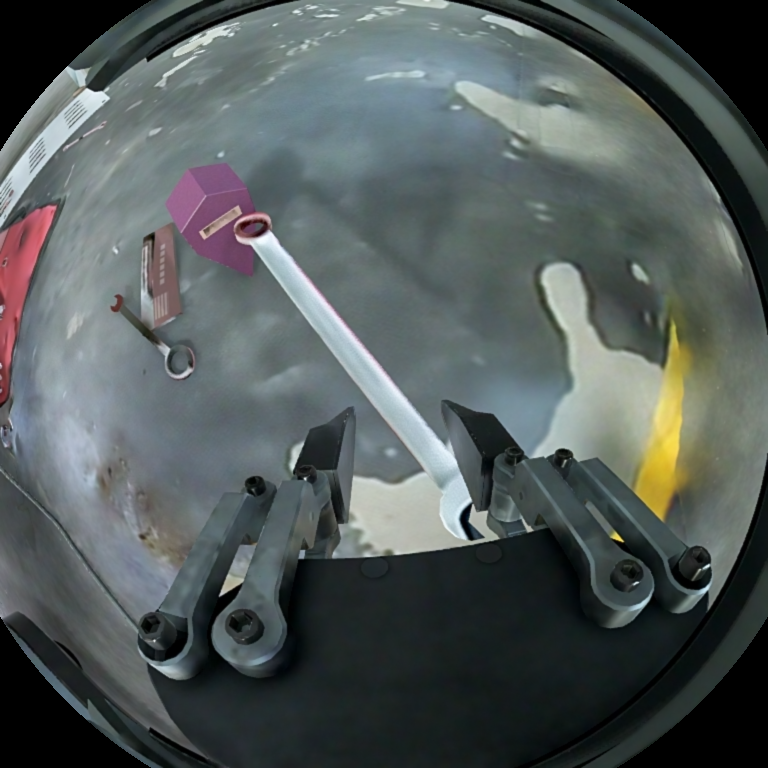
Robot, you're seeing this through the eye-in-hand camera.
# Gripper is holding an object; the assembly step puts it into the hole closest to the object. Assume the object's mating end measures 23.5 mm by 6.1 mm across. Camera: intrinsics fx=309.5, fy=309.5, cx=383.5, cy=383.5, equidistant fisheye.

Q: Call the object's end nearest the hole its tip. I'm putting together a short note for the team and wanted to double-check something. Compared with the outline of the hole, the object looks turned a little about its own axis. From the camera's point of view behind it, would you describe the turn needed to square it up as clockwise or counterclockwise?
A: Counterclockwise
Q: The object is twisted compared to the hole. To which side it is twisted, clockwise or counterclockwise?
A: Clockwise
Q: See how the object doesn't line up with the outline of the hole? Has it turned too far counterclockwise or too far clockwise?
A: clockwise
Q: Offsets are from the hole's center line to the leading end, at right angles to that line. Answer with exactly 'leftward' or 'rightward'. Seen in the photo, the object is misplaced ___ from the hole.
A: rightward
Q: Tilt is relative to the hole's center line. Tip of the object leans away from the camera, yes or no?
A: Yes
